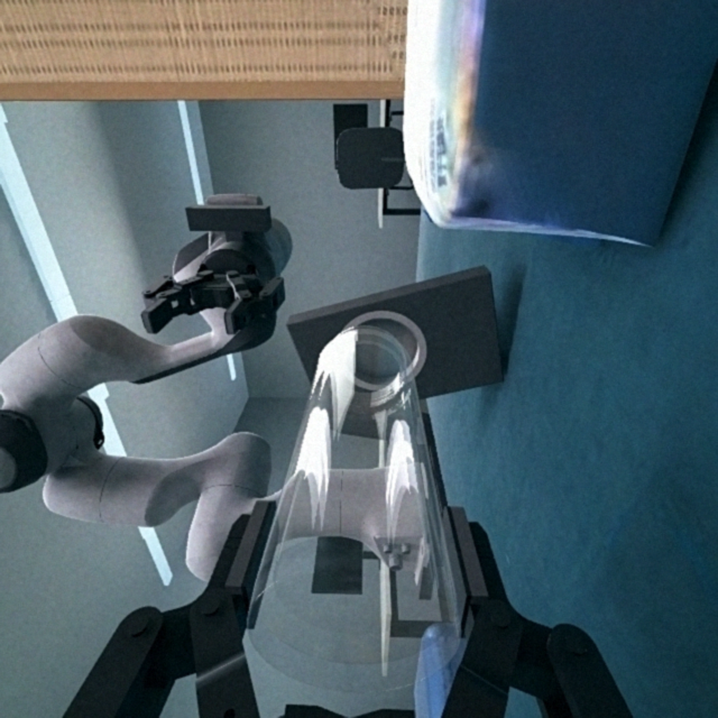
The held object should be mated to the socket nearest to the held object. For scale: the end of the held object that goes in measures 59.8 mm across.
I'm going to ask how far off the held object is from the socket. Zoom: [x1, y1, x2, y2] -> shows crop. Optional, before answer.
[150, 280, 580, 710]
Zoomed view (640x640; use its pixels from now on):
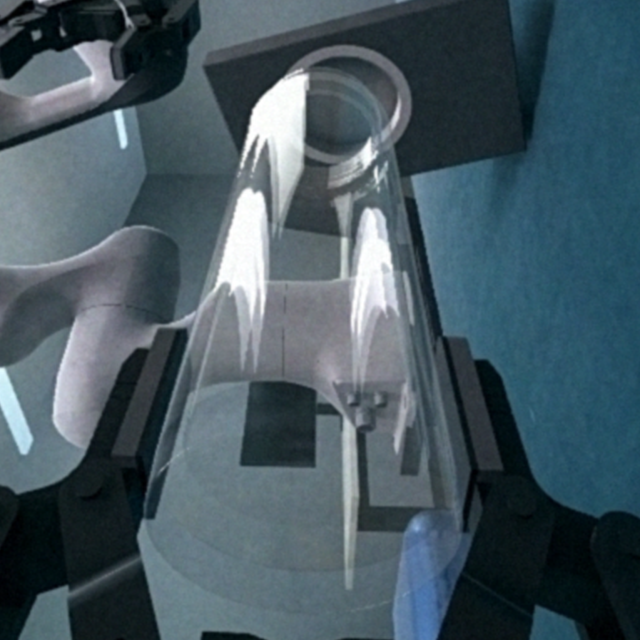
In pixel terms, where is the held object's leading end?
[320, 120]
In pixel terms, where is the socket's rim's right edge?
[400, 107]
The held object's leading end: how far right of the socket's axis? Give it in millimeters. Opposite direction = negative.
-12.1
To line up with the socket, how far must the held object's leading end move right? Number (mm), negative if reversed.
+12.1
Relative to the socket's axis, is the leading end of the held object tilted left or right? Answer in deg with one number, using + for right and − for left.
+1
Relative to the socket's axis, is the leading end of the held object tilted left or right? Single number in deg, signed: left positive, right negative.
-1
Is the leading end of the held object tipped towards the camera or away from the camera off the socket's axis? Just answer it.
Away
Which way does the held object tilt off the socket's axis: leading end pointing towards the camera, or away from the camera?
Away
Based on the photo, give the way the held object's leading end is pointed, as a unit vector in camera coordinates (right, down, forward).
[0.03, -0.44, 0.90]
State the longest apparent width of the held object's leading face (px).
117 px
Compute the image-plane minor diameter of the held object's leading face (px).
104 px
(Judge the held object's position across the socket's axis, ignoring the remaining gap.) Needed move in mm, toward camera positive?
-4.9 mm
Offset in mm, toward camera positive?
4.9 mm
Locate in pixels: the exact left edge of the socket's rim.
[286, 109]
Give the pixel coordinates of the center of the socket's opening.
[343, 108]
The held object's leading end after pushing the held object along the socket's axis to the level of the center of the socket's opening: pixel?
[320, 100]
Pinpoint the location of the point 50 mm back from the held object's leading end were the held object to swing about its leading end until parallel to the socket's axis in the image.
[319, 179]
